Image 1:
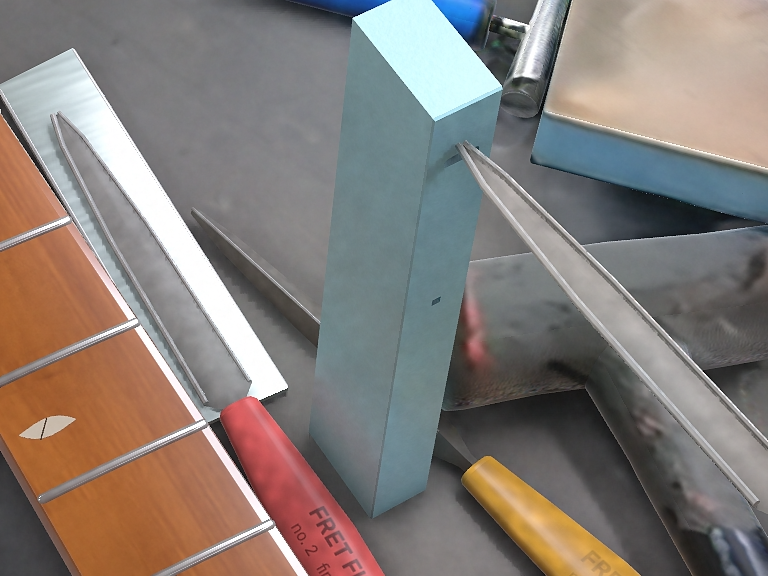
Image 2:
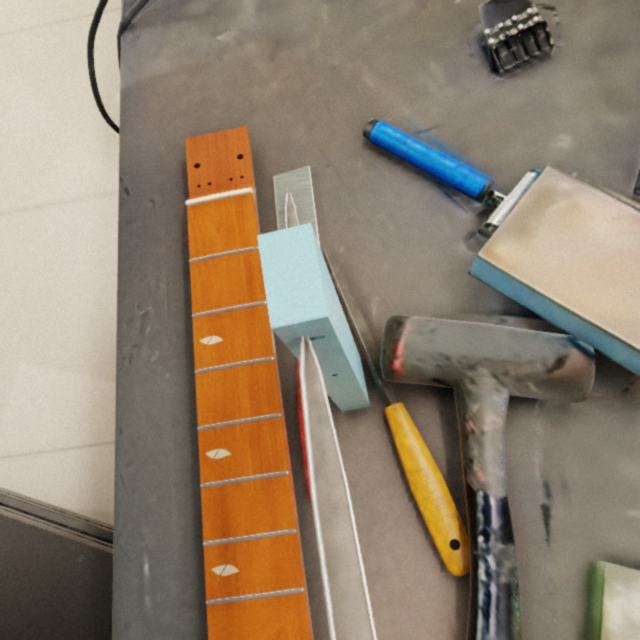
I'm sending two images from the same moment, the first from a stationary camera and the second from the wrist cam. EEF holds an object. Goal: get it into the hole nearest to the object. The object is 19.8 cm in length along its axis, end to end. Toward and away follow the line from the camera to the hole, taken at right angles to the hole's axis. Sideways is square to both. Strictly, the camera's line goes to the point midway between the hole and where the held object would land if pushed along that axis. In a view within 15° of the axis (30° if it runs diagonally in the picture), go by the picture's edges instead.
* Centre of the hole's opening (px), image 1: [461, 155]
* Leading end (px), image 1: [460, 143]
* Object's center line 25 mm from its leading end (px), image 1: [536, 226]
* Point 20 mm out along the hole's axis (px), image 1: [519, 228]
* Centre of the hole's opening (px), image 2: [311, 338]
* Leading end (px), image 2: [304, 336]
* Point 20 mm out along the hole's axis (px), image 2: [322, 404]
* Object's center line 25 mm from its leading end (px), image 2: [318, 420]
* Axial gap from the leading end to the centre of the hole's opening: 0.5 mm
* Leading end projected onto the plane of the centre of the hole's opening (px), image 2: [304, 334]
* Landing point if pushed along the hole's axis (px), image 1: [459, 142]
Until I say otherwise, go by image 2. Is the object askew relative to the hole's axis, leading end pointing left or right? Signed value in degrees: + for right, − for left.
0.2
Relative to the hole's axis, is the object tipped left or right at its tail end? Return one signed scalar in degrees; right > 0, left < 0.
-0.2
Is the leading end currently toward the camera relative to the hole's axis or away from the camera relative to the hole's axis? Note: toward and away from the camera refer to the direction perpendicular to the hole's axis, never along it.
Toward
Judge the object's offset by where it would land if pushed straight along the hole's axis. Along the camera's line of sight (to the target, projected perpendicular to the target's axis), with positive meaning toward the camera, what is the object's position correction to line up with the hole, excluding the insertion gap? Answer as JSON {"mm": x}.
{"mm": -5.1}
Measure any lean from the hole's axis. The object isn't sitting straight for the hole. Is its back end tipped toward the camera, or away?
Toward
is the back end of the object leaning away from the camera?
no
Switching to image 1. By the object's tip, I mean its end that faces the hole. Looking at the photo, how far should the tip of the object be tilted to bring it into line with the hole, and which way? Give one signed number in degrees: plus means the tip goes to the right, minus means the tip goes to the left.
3.3°
